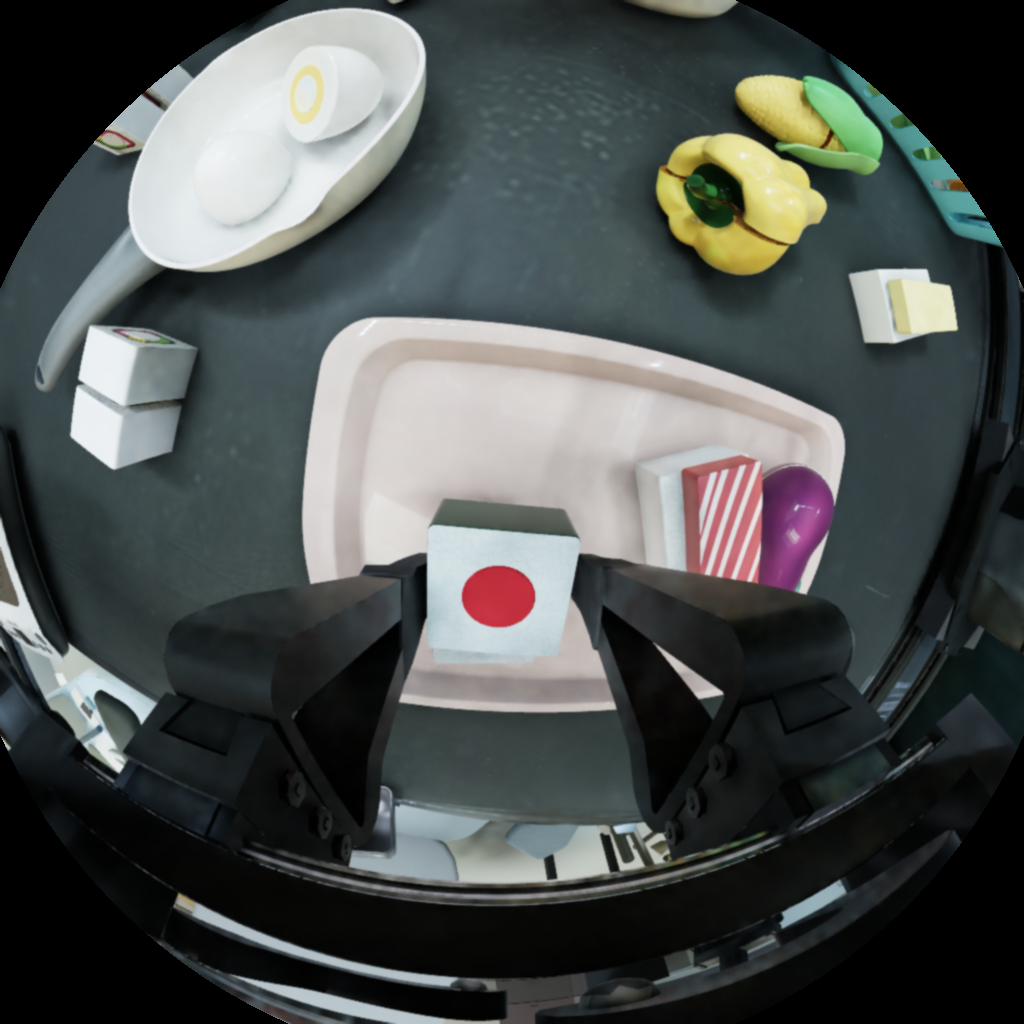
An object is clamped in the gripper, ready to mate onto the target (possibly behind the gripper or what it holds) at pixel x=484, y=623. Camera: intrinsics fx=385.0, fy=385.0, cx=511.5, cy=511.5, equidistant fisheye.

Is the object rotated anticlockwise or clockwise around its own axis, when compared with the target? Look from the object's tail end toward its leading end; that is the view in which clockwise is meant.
clockwise
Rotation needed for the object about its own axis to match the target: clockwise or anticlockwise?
anticlockwise
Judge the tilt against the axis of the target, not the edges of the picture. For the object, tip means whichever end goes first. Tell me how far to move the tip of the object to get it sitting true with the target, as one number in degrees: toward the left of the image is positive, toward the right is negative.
3°
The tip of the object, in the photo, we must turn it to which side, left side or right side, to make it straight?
left
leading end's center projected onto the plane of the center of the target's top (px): (498, 556)
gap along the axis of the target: 2.8 mm
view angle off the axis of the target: 35 degrees
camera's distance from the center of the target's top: 13.1 cm
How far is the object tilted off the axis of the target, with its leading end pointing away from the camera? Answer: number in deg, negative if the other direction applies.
-1
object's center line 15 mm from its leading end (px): (498, 585)
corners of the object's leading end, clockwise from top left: (440, 496), (568, 508), (549, 615), (437, 606)
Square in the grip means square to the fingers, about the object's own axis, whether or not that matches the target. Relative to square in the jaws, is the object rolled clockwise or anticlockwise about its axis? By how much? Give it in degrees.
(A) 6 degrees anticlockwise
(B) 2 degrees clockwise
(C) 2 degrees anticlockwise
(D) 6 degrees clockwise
D
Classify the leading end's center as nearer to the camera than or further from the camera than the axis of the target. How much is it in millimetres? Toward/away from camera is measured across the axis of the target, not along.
24.3 mm nearer
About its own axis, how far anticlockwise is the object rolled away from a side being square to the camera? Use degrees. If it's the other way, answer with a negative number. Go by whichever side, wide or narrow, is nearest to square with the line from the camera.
-5
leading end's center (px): (498, 560)
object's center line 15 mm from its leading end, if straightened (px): (501, 584)
